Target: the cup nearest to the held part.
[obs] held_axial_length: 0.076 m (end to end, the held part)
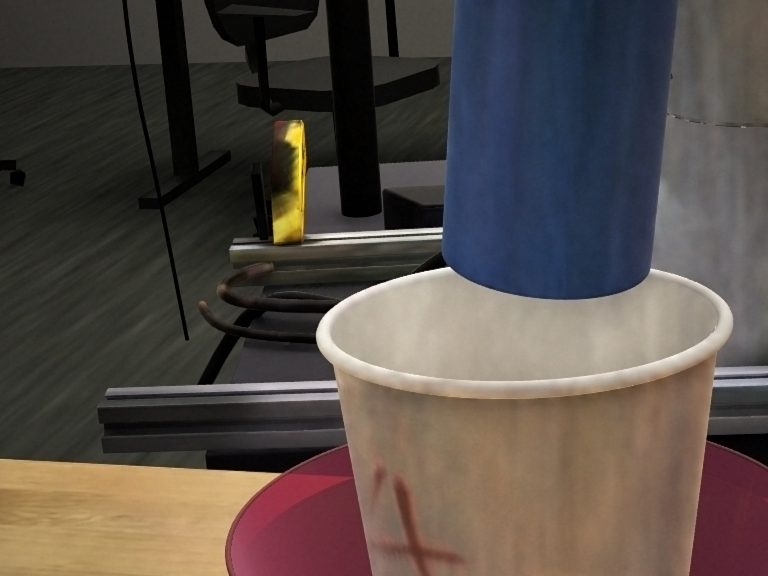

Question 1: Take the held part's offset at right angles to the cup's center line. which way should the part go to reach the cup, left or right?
left
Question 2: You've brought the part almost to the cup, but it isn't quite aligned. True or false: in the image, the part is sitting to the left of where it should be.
False
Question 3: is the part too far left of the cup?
no
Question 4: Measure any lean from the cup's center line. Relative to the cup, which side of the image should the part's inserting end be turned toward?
Right
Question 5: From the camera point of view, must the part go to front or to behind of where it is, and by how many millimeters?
To behind, 3.2 mm
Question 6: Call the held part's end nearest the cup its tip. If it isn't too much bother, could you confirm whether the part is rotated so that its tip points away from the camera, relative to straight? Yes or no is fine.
Yes
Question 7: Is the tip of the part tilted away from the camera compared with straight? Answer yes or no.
yes
